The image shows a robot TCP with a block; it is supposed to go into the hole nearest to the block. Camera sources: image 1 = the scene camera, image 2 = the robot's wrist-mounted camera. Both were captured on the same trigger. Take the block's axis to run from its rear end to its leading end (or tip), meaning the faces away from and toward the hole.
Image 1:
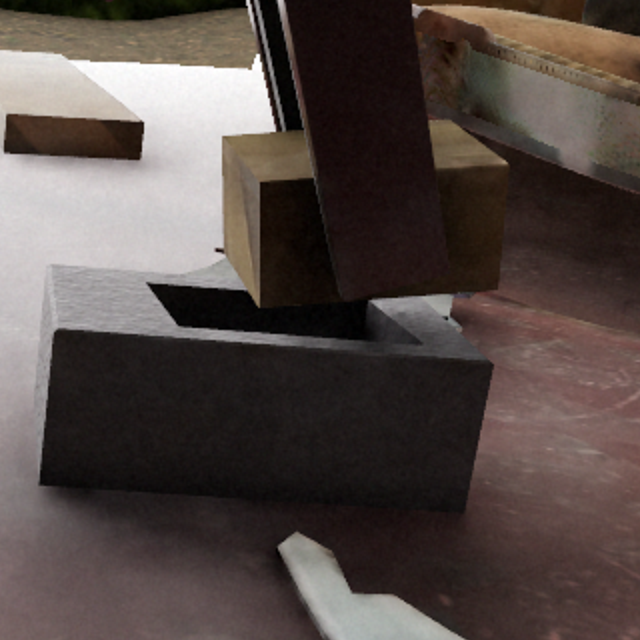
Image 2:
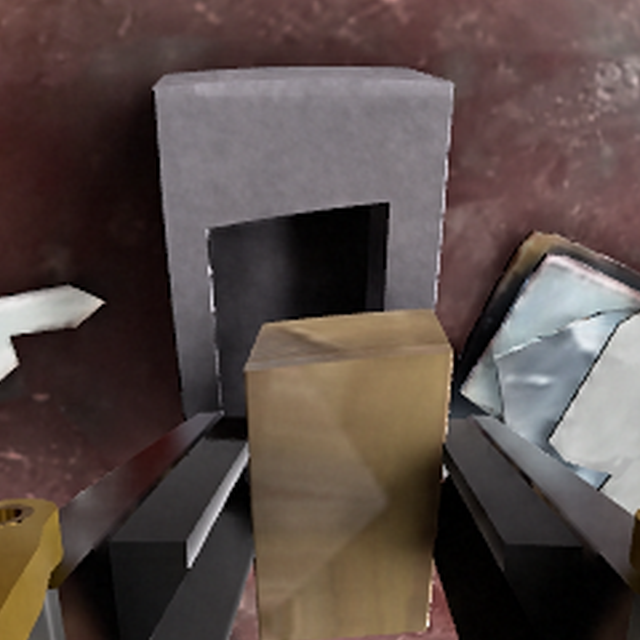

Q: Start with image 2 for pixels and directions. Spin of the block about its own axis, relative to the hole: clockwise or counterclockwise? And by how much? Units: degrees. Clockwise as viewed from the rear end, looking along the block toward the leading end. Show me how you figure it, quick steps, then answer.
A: Across its leading end, its midline runs from (266, 441) to (423, 443)
Matched to the hole, that would run from (266, 442) to (423, 442)
So it's rolled about 1° clockwise
=> 1° clockwise
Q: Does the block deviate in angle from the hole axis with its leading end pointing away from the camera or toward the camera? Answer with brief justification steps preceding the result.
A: If it were straight, the block would be seen about 34° from end-on
It's seen about 23° from end-on
Its rear end leans 34 - 23 = 11° toward the camera, so its leading end points away from the camera
=> Away
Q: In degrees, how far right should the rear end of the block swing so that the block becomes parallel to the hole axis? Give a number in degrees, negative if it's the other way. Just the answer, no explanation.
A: 7
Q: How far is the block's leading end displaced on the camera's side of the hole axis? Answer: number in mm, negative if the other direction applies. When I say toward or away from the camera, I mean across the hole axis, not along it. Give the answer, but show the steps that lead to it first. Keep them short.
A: Image 2: leading end at (344, 441), hole at (299, 344)
Image 1: leading end at (354, 270), hole at (279, 312)
Let g be the gap along the axis, d the offset away from image 2's camera, and s the offset to the right in image 2
s ≈ 3.1 mm
In image 2 it looks 20.2 mm out along the axis: 0.44 g + 0.9 d - 0.02 s = 20.2
In image 1 it looks 11.4 mm out along the axis: 0.96 g + 0.13 d + 0.24 s = 11.4
Solving: g = 8.6 mm, d = 18.3 mm
=> -18.3
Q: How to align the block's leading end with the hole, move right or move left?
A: Left
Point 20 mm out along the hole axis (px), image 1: (292, 222)
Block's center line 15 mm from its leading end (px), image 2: (344, 476)
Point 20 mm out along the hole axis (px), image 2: (313, 396)
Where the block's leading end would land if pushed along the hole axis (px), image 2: (337, 418)
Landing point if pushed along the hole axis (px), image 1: (348, 308)
